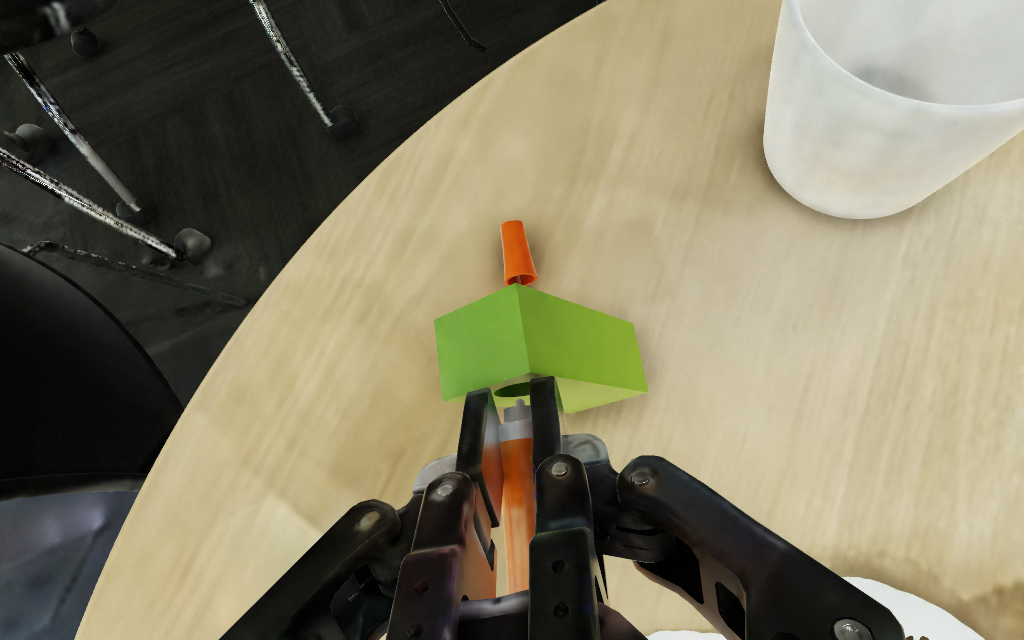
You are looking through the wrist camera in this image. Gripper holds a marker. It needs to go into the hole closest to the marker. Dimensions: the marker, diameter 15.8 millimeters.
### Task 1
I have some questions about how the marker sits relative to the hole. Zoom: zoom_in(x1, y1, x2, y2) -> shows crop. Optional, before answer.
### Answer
zoom_in(450, 340, 670, 560)
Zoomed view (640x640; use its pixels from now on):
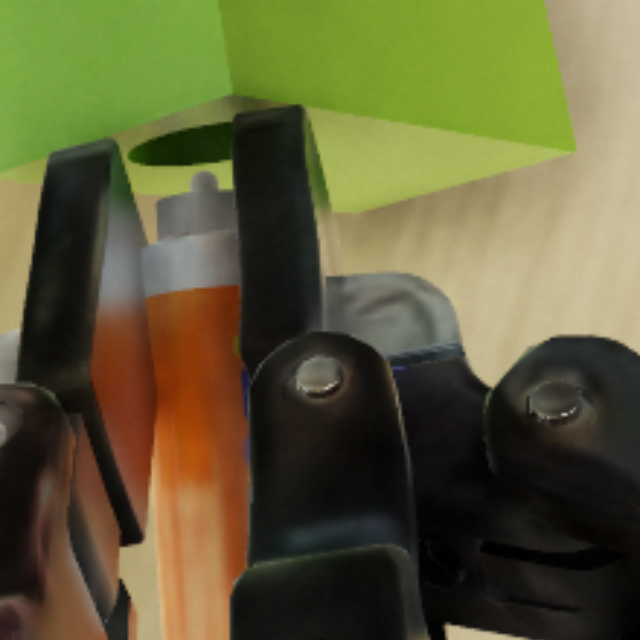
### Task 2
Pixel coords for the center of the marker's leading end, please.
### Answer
[203, 170]
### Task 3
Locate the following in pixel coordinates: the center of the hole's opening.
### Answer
[215, 144]
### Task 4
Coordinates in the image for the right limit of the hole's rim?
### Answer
[302, 130]
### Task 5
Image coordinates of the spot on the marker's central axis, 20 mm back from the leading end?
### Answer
[219, 359]
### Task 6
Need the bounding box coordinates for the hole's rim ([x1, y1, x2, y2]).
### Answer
[127, 120, 302, 166]
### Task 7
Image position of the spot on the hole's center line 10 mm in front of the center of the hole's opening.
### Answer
[228, 233]
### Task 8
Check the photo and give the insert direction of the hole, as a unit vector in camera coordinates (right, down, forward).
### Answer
[-0.14, -0.93, 0.33]
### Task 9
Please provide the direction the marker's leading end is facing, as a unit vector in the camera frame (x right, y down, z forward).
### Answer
[-0.08, -0.94, 0.32]
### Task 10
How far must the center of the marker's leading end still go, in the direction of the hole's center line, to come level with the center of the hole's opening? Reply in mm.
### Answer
3.8 mm
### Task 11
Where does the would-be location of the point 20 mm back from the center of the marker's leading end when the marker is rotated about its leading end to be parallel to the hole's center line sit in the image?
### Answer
[231, 358]
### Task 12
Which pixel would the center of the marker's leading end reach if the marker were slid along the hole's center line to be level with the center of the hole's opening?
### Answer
[198, 136]
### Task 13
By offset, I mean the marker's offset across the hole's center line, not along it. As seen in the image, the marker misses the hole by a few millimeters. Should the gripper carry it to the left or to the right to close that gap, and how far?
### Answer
To the right, 1.7 mm
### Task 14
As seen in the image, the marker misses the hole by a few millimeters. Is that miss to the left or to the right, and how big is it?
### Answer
To the left, 1.7 mm
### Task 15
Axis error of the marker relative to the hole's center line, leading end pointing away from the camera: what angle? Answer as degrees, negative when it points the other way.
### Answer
-0.2
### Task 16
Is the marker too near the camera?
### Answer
Yes
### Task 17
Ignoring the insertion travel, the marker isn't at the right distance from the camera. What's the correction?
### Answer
Move it farther from the camera.
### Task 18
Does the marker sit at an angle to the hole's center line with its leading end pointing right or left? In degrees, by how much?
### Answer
3.8 deg right
